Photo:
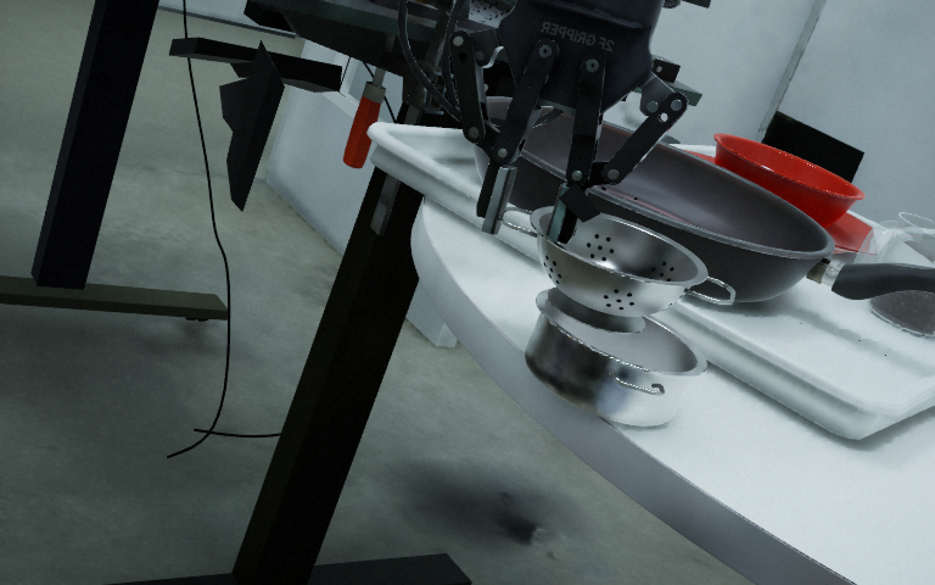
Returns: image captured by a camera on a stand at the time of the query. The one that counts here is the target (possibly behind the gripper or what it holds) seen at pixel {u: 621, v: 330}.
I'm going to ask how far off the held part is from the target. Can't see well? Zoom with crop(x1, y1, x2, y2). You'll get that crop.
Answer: crop(360, 50, 770, 460)
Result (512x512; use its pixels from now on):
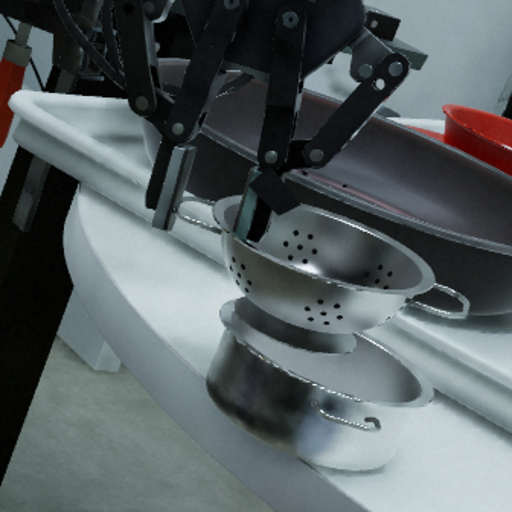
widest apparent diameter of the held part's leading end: 129 px
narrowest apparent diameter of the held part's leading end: 42 px
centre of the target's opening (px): [326, 350]
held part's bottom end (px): [294, 325]
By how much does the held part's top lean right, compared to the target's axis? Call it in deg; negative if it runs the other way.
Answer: -3.0
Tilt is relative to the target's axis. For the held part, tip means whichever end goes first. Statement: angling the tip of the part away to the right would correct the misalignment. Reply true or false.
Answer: false
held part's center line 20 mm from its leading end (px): [309, 284]
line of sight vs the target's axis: 72.7°
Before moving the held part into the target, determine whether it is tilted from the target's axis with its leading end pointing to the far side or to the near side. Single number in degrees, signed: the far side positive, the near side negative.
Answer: 2.3
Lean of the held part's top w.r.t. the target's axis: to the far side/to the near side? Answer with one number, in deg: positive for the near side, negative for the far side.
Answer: 2.3
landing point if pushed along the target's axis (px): [290, 335]
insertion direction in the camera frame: [-0.34, 0.89, 0.31]
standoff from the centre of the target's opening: 4.8 mm
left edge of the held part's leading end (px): [234, 303]
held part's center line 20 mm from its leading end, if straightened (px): [311, 285]
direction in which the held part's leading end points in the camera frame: [-0.28, 0.90, 0.35]
